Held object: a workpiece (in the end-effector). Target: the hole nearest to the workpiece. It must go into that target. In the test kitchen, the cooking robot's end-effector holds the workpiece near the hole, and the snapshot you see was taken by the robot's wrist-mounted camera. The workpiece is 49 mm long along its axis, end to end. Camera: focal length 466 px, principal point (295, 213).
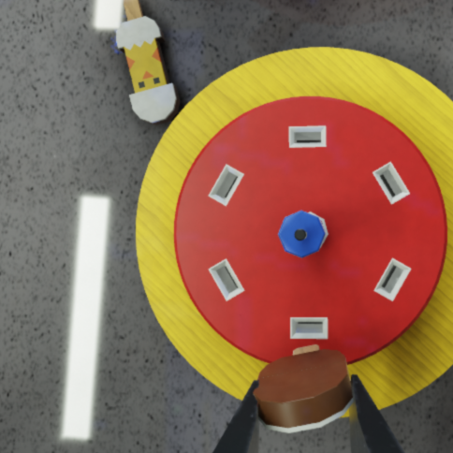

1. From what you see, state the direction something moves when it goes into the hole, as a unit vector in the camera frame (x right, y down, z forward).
[0.06, 0.03, 1.00]

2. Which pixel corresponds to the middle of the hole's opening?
(309, 328)

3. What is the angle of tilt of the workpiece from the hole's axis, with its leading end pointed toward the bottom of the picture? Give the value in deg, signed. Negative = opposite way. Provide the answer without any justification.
-5

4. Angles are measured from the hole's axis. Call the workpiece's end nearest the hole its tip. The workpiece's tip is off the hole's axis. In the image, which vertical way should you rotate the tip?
Down

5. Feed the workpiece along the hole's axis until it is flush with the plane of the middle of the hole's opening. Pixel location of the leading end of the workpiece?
(308, 340)

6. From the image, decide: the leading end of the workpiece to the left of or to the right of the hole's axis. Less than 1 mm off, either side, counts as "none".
none

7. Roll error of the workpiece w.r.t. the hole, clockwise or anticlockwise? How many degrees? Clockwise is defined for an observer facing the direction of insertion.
12 degrees anticlockwise

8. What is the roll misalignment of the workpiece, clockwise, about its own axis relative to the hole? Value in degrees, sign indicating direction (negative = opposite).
-12

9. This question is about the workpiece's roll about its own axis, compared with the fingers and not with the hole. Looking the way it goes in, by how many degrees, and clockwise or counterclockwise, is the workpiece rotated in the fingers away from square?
It's rotated 13° counterclockwise away from square.

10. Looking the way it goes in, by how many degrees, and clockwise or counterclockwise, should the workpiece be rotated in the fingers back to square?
It should be rotated 13° clockwise back to square.

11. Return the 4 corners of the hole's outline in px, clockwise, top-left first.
(293, 320), (324, 320), (324, 336), (293, 335)

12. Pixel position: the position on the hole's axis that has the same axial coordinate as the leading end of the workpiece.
(308, 334)

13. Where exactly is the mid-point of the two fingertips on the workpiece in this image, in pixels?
(303, 385)

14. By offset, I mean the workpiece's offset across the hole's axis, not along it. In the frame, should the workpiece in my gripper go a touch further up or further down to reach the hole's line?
up

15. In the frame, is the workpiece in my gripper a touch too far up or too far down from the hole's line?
down

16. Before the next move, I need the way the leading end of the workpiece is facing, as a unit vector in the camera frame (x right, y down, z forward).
[0.05, -0.05, 1.00]

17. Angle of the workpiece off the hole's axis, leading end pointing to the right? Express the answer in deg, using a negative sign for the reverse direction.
0
